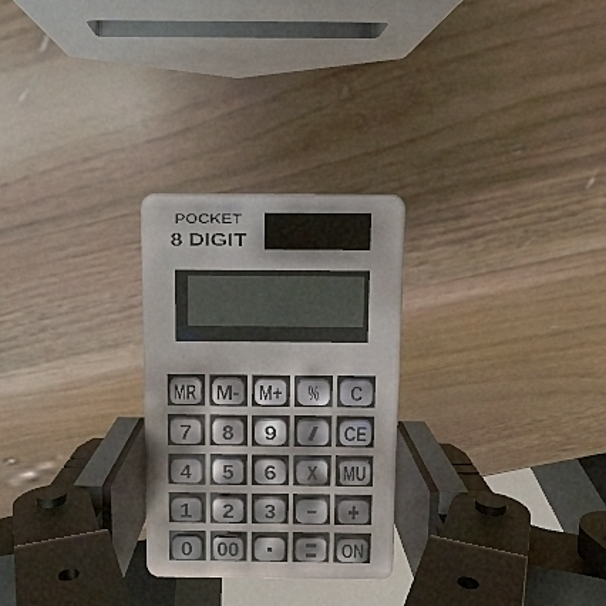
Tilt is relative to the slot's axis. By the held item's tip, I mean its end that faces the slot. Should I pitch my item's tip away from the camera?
Yes.

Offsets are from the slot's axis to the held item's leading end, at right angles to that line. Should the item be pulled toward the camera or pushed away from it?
pulled

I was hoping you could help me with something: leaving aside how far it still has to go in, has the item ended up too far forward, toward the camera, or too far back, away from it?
back

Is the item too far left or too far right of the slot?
right

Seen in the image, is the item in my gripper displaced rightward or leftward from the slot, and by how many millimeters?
Rightward, 7.0 mm
